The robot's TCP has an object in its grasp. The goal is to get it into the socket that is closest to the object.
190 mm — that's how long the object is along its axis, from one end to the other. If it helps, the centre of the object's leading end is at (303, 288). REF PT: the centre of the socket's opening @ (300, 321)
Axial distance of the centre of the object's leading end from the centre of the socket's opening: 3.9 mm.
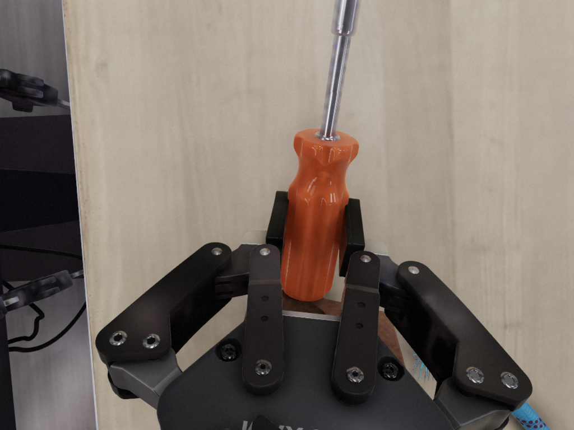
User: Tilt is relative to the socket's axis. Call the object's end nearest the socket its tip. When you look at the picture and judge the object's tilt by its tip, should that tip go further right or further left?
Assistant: The tip should go further left.

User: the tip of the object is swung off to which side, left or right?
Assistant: right

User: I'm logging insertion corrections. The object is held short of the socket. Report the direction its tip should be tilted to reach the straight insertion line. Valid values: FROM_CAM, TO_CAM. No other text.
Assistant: TO_CAM

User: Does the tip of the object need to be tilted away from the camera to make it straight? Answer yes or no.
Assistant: no

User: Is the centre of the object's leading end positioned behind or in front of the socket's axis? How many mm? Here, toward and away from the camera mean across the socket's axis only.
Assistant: behind, 23 mm

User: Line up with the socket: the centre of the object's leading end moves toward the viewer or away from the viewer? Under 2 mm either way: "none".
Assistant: toward
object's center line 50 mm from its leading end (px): (316, 207)
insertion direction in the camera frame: [-0.21, 0.89, 0.41]
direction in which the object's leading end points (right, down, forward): [-0.10, 0.88, 0.46]
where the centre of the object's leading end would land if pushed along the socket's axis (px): (302, 294)
